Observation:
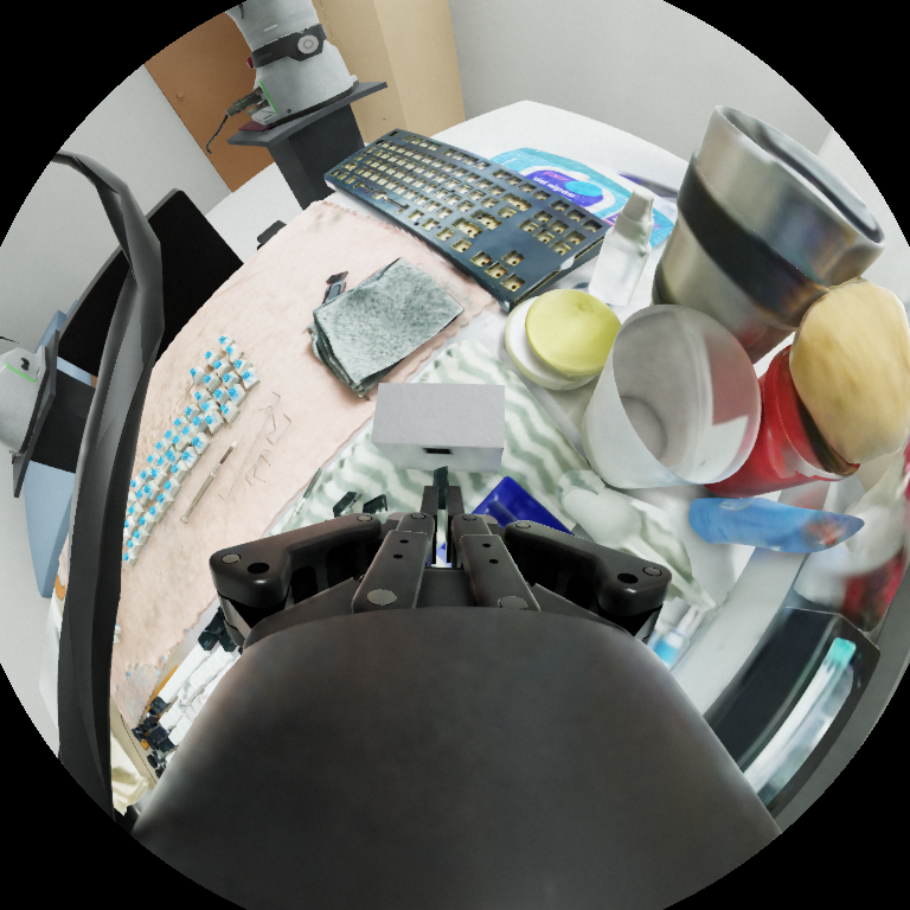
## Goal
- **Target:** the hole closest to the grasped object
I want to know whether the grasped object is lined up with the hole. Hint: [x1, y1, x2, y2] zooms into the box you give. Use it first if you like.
[410, 430, 530, 550]
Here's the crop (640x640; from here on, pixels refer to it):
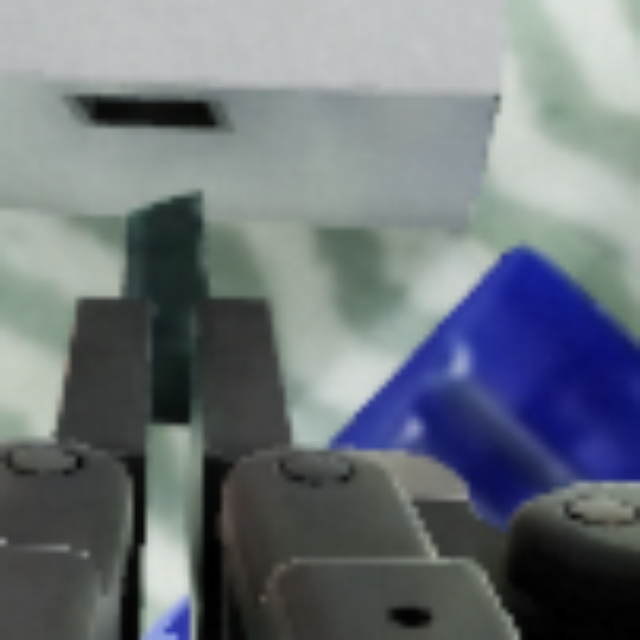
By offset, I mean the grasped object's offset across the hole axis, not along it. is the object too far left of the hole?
no
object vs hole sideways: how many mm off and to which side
3.6 mm, right
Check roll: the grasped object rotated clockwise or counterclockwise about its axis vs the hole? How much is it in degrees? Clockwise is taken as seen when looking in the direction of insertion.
Unclear from this view: probably between 29 degrees clockwise and 4 degrees counterclockwise. A closer look or another angle would help.
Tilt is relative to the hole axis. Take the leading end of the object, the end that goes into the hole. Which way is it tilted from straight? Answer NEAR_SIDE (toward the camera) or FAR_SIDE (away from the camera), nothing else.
FAR_SIDE
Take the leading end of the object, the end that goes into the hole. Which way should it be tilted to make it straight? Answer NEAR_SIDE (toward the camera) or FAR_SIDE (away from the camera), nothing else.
NEAR_SIDE
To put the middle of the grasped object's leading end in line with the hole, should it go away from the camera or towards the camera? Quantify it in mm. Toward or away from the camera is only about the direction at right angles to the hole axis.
Can't tell exactly from this view: somewhere between 5.0 mm towards and 6.0 mm away. I'd look again from closer, or from another side.
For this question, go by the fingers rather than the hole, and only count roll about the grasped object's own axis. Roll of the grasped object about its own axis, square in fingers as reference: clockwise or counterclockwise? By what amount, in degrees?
Can't tell exactly from this view: probably between 22 degrees clockwise and 11 degrees counterclockwise. A closer look or another angle would help.
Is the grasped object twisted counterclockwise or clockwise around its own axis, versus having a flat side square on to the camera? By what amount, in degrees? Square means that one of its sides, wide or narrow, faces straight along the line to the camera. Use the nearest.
Hard to tell from this view: somewhere between 1 degree clockwise and 31 degrees counterclockwise. I'd look again from closer, or from another side.
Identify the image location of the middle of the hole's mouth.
[148, 113]
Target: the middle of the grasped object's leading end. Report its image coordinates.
[180, 202]
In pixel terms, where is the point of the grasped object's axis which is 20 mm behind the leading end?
[164, 408]
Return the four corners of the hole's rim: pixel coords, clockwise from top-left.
[73, 96], [209, 101], [219, 128], [91, 123]
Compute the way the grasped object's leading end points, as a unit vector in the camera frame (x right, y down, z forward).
[0.06, -0.89, 0.46]
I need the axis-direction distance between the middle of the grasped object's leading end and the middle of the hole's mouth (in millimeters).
8.4 mm
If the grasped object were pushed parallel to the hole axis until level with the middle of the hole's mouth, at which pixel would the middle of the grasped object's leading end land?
[186, 114]
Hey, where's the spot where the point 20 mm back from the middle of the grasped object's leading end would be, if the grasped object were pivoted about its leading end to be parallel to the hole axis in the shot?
[166, 419]
